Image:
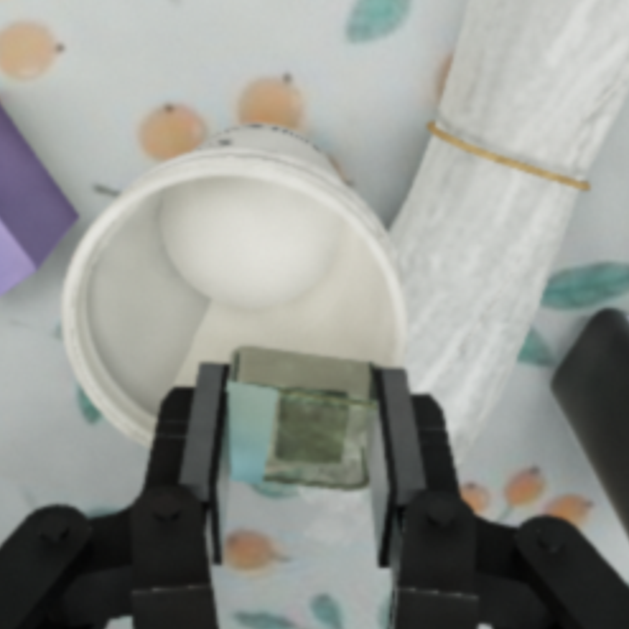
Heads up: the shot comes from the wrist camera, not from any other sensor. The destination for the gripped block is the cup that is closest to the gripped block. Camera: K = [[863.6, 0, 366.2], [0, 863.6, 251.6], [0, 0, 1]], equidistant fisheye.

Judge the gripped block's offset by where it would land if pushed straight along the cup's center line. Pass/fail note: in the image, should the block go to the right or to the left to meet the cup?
To the left
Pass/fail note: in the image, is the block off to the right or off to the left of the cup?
Off to the right
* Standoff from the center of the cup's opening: 4.4 mm
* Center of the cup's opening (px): [233, 334]
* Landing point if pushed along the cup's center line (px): [302, 389]
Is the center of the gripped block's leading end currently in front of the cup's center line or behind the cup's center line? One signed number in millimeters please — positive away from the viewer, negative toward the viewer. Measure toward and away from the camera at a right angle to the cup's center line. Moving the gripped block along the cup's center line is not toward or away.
12.1
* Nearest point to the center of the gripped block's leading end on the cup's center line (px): [232, 343]
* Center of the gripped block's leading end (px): [302, 399]
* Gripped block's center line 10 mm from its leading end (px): [302, 429]
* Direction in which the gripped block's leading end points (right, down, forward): [-0.05, -0.49, 0.87]
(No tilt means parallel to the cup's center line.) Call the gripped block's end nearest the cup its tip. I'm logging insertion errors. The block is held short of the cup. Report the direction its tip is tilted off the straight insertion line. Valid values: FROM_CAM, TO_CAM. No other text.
TO_CAM
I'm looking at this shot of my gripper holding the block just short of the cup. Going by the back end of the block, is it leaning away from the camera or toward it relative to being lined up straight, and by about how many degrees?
Away from the camera, 10°
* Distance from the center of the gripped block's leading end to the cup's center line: 19.9 mm
